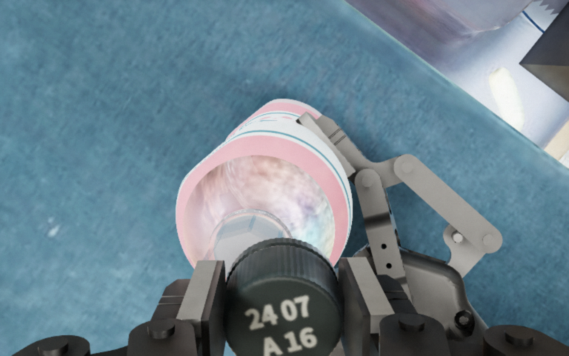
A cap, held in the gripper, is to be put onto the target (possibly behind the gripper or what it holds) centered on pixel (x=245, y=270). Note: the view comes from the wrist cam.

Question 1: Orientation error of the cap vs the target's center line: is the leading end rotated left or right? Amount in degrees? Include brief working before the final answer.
Leading end at (281, 287)
10 mm back along its center line: (282, 308)
If it were straight, that would be at (279, 302)
The difference has a component of 4.1 px right
At about 3.85 px/mm, that's 4.1 / 3.85 = 1.1 mm
Its tail end leans asin(1.1 / 10) = 6° that way, so its leading end points left
=> 6° left
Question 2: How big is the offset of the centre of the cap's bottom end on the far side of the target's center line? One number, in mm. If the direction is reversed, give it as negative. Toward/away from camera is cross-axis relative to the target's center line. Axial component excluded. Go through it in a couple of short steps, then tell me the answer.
Leading end at (281, 287), target at (245, 270)
Gap along the axis ≈ 4.6 mm
Pushed straight on, it lands at (282, 281)
Its miss has a component of 1.8 px to the far side
Scale that way ≈ 3.31 px/mm
Offset = 1.8 / 3.31 = 0.5 mm
=> +0.5
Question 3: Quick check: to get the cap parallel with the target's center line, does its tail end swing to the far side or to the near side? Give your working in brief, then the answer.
Leading end at (281, 287)
10 mm back along its center line: (282, 308)
If it were straight, that would be at (279, 302)
The difference has a component of 4.5 px to the far side
At about 3.58 px/mm, that's 4.5 / 3.58 = 1.3 mm
Its tail end leans asin(1.3 / 10) = 7° that way, so its leading end points to the near side
=> near side
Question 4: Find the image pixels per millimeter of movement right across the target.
3.5
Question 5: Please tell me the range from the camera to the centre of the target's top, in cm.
16.6 cm
